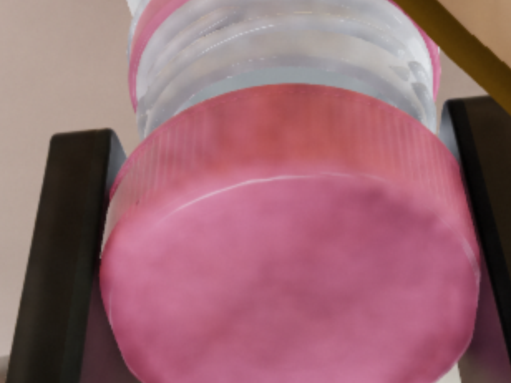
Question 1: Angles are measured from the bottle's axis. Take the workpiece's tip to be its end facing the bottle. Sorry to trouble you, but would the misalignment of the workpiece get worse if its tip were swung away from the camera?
Yes
